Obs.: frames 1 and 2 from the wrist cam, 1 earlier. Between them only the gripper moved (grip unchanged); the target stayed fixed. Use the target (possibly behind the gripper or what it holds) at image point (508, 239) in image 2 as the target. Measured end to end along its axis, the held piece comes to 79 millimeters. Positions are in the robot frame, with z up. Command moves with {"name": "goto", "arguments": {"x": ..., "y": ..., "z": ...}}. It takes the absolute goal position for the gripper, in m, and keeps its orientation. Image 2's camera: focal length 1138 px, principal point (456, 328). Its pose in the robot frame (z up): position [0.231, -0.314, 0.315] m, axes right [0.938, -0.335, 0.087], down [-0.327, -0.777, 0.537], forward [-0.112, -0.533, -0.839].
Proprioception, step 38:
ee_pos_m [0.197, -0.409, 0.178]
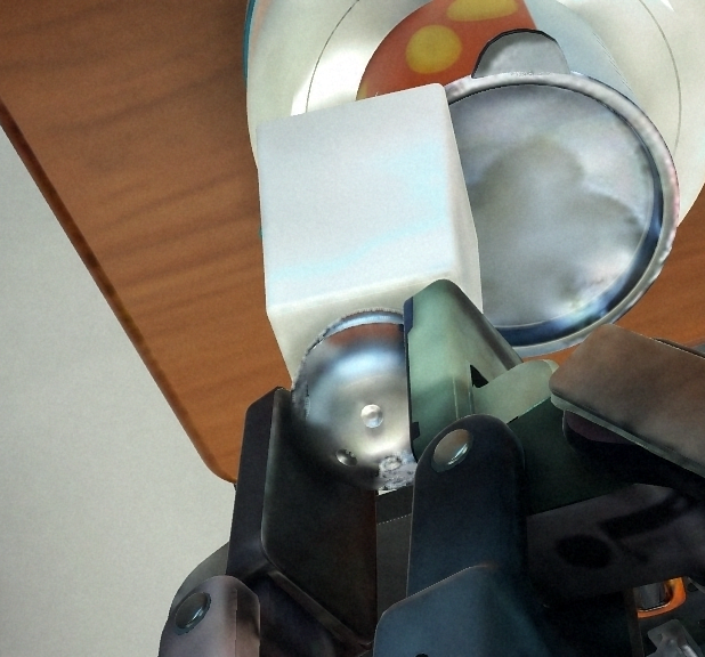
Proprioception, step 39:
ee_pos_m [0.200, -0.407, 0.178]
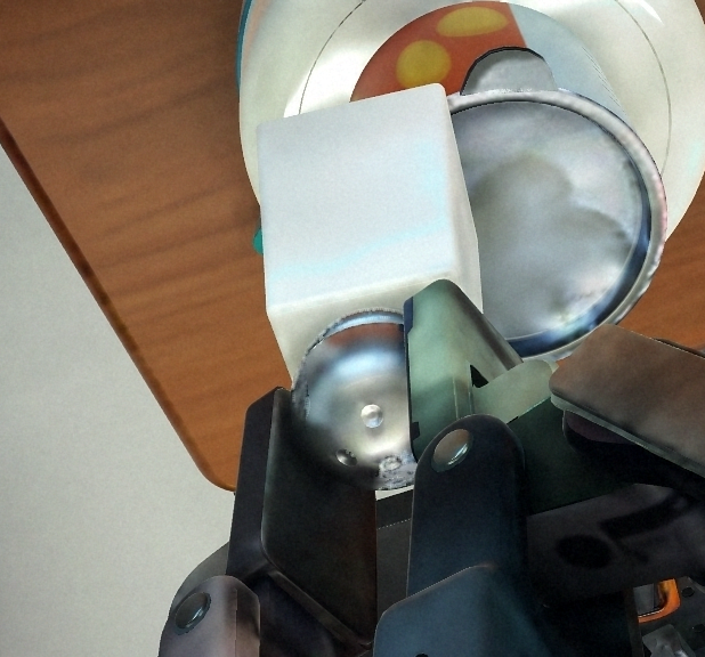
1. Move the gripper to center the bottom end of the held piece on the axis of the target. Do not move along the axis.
{"name": "goto", "arguments": {"x": 0.221, "y": -0.429, "z": 0.178}}
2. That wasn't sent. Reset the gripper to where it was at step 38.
{"name": "goto", "arguments": {"x": 0.197, "y": -0.409, "z": 0.178}}
